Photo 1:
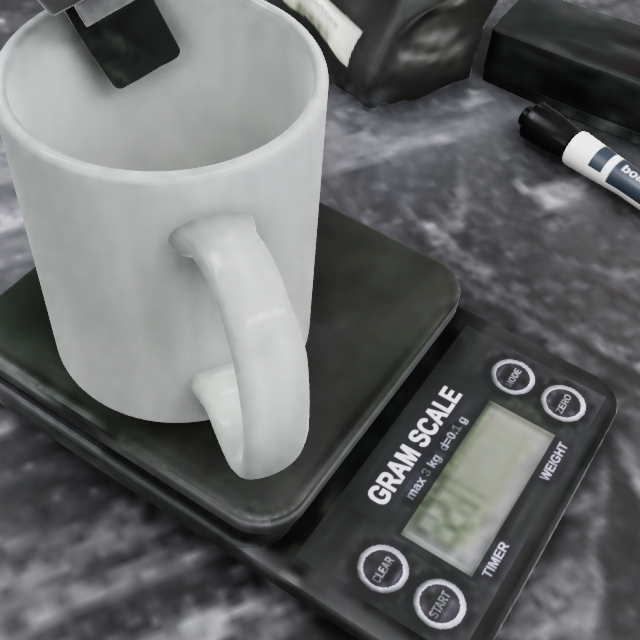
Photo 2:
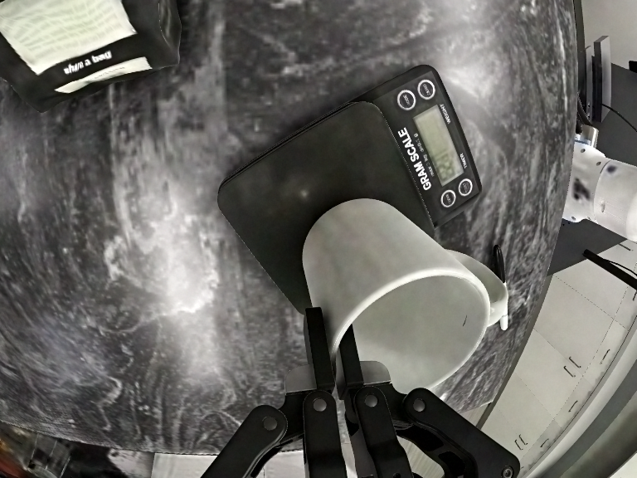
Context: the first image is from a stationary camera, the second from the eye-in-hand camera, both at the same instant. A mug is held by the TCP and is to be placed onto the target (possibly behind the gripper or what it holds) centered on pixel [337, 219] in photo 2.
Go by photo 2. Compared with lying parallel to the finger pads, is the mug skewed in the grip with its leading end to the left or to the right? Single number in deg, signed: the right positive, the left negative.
-1

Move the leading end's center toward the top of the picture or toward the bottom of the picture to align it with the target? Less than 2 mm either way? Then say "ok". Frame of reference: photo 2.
Up

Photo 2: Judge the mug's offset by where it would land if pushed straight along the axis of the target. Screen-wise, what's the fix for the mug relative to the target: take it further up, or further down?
Take it further up on the screen.

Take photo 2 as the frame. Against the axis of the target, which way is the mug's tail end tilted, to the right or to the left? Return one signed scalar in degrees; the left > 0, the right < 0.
0

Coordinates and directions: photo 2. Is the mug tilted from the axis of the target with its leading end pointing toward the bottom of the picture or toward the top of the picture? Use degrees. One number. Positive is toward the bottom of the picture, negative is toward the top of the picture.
-2

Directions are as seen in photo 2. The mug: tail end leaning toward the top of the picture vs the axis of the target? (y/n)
No
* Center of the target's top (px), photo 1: (226, 304)
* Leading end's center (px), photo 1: (184, 322)
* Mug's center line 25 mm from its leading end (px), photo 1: (179, 268)
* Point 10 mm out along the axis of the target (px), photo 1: (227, 284)
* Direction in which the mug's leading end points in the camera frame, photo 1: [-0.05, 0.65, 0.76]
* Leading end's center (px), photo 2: (358, 252)
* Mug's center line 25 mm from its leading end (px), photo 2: (369, 270)
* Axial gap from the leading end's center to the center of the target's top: 13 mm
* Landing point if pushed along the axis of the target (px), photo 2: (353, 244)
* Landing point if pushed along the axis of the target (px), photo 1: (185, 348)

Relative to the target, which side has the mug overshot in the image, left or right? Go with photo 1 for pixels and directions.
Left

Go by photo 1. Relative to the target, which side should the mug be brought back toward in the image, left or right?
Right
